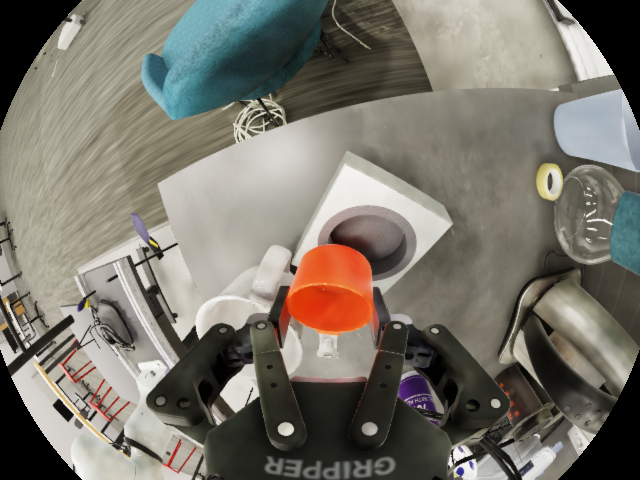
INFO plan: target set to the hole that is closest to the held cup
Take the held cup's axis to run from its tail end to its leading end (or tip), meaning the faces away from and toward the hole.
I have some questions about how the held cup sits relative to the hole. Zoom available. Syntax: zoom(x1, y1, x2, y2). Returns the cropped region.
zoom(200, 140, 450, 390)
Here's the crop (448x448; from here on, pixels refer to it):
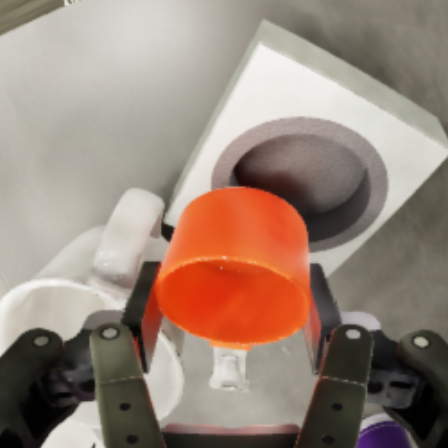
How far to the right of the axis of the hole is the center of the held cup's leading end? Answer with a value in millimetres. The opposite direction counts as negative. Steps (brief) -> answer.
Leading end at (242, 233), hole at (299, 194)
Gap along the axis ≈ 10.8 mm
Pushed straight in, it lands at (245, 213)
Its miss has a component of 53.3 px to the left
Scale that way ≈ 2.5 px/mm
Offset = 53.3 / 2.5 = 21.3 mm
Final answer: -21.3
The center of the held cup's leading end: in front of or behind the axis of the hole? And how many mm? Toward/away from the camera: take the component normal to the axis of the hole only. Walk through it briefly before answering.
Leading end at (242, 233), hole at (299, 194)
Gap along the axis ≈ 10.8 mm
Pushed straight in, it lands at (245, 213)
Its miss has a component of 22.8 px away from the viewer
Scale that way ≈ 1.85 px/mm
Offset = 22.8 / 1.85 = 12.3 mm
Final answer: behind, 12.3 mm
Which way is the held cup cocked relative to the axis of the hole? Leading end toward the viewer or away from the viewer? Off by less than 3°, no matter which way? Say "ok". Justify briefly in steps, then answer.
If it were straight, the held cup would be seen about 47° from end-on
It's seen about 47° from end-on
Its tail end leans 47 - 47 = 0°
Final answer: ok
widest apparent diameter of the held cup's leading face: 126 px
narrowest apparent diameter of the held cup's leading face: 87 px
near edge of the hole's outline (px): (306, 133)
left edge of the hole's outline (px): (228, 190)
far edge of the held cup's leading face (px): (242, 272)
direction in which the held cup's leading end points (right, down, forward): [0.15, -0.63, 0.76]
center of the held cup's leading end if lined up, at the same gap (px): (299, 213)
